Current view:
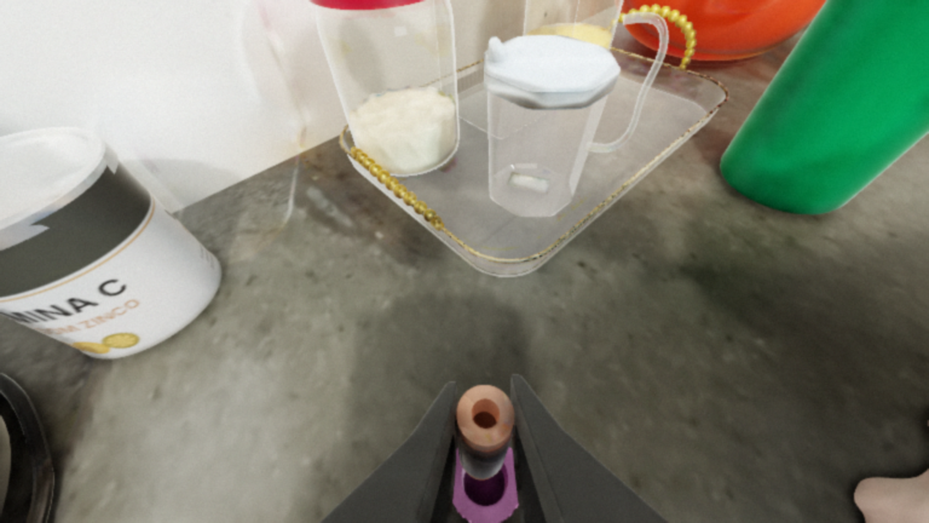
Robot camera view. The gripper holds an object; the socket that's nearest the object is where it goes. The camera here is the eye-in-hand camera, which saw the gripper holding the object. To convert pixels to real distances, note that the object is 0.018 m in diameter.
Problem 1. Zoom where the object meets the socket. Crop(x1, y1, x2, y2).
crop(400, 373, 550, 523)
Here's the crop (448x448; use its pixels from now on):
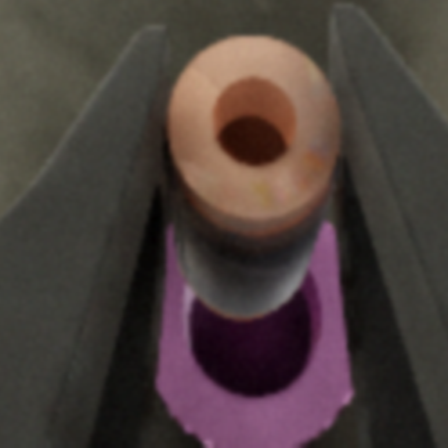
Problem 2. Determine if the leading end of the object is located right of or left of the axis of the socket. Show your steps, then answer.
Leading end at (241, 250), socket at (251, 311)
Gap along the axis ≈ 11.2 mm
Pushed straight in, it lands at (240, 261)
Its miss has a component of 9.7 px left
Scale that way ≈ 6.89 px/mm
Offset = 9.7 / 6.89 = 1.4 mm
Final answer: left
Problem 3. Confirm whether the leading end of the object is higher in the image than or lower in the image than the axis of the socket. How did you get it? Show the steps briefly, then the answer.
Leading end at (241, 250), socket at (251, 311)
Gap along the axis ≈ 11.2 mm
Pushed straight in, it lands at (240, 261)
Its miss has a component of 49.9 px up in the image
Scale that way ≈ 8.06 px/mm
Offset = 49.9 / 8.06 = 6.2 mm
Final answer: higher
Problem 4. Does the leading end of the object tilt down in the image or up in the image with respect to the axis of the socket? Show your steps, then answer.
Leading end at (241, 250)
50 mm back along its center line: (251, 143)
If it were straight, that would be at (243, 172)
The difference has a component of 29.2 px up in the image
At about 10.98 px/mm, that's 29.2 / 10.98 = 2.7 mm
Its rear end leans asin(2.7 / 50) = 3° that way, so its leading end points down in the image
Final answer: down
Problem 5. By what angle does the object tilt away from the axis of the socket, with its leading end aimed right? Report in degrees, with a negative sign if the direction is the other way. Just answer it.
-1
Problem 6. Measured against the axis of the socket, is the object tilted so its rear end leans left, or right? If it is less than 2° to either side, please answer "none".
none
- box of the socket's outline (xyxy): [182, 232, 321, 397]
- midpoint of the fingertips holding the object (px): (249, 60)
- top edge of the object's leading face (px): (239, 184)
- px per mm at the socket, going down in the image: 8.3
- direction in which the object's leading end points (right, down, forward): [0.02, 0.66, 0.75]
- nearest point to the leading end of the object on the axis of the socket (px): (252, 302)
